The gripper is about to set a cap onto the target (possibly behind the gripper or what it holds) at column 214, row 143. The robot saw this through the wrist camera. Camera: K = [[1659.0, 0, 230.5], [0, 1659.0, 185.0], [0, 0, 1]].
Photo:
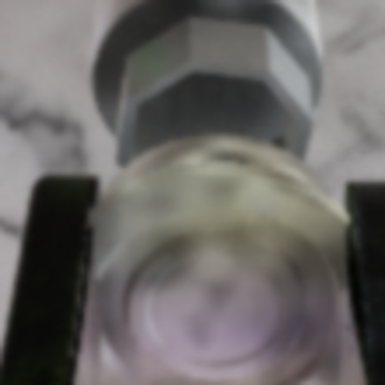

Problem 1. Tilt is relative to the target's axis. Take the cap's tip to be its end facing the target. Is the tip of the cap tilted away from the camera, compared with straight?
Yes
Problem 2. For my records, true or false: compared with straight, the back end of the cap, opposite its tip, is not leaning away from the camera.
True
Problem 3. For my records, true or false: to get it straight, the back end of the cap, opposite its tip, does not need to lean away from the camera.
False
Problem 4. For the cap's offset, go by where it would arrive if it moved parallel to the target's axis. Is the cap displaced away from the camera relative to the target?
Yes
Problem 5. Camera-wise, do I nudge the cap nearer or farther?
nearer
